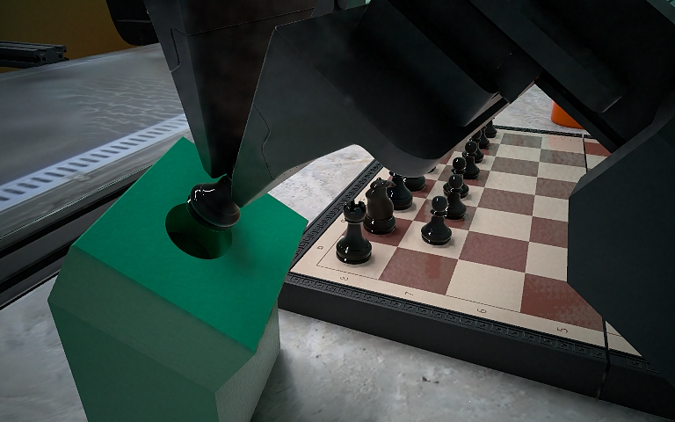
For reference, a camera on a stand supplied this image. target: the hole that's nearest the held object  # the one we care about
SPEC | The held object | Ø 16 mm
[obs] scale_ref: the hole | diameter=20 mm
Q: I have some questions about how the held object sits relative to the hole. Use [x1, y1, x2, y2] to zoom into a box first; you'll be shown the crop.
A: [110, 150, 250, 290]
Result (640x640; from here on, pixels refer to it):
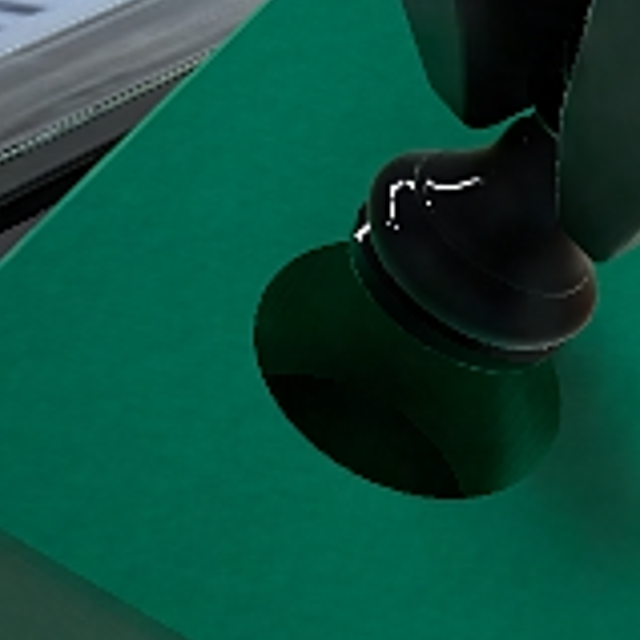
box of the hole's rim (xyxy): [253, 240, 561, 499]
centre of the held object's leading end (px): (449, 292)
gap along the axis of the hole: 1.9 mm
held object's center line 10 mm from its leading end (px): (535, 182)
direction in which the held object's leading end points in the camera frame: [-0.63, 0.69, 0.35]
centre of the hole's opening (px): (413, 365)
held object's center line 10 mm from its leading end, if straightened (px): (515, 194)
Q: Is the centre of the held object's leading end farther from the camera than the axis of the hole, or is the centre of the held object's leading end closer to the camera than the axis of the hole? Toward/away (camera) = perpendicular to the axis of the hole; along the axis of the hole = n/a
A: farther
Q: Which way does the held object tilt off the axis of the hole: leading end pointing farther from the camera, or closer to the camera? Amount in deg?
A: closer, 13 deg
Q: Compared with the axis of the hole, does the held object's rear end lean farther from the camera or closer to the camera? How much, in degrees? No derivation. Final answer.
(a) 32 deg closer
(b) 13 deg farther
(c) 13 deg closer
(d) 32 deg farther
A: b
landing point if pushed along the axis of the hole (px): (436, 310)
